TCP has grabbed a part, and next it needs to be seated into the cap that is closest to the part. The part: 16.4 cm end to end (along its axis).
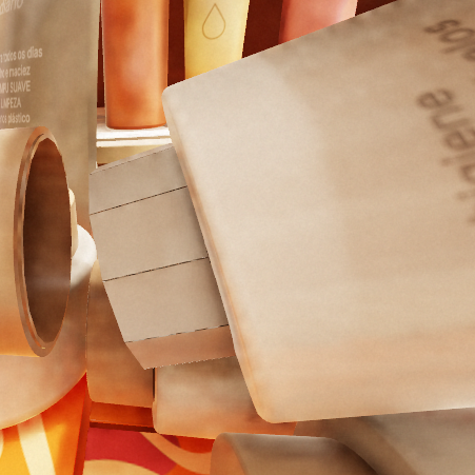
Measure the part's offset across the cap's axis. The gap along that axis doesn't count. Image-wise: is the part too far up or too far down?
Too far down
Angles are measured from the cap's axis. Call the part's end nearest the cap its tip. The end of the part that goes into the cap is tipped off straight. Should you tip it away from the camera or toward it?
toward
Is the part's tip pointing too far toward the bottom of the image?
Yes
